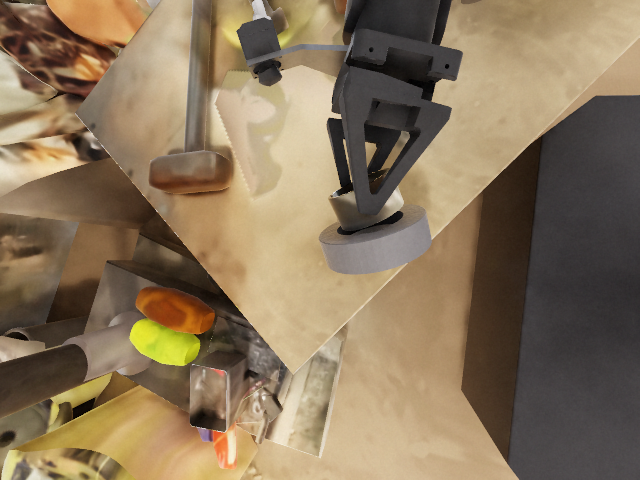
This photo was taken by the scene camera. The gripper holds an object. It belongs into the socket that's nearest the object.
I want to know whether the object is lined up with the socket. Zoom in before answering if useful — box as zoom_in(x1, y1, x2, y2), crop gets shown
zoom_in(290, 180, 430, 320)
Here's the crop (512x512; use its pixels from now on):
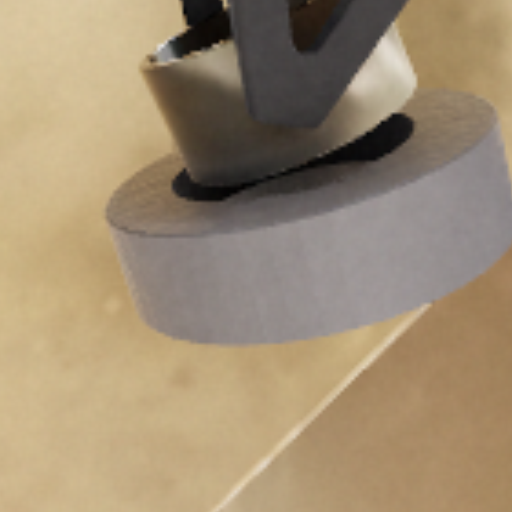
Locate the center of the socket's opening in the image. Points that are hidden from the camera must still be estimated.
(288, 153)
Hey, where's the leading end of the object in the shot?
(299, 128)
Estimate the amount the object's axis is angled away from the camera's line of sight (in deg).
75
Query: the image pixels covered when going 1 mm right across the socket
4.3
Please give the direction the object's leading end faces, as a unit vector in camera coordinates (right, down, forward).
[0.44, 0.86, 0.26]
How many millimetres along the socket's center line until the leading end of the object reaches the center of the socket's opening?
5.4 mm
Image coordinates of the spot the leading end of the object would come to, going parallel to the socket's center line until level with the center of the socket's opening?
(304, 149)
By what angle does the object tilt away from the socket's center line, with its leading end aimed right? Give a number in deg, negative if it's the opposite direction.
9
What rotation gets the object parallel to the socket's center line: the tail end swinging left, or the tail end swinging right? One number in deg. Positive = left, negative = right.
-9
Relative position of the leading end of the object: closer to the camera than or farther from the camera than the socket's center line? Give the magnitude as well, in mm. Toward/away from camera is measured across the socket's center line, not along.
Unclear from this view: probably between 7.0 mm closer and 7.0 mm farther. A closer look or another angle would help.
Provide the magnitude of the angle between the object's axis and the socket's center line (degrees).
9
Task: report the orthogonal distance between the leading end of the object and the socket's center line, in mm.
3.8
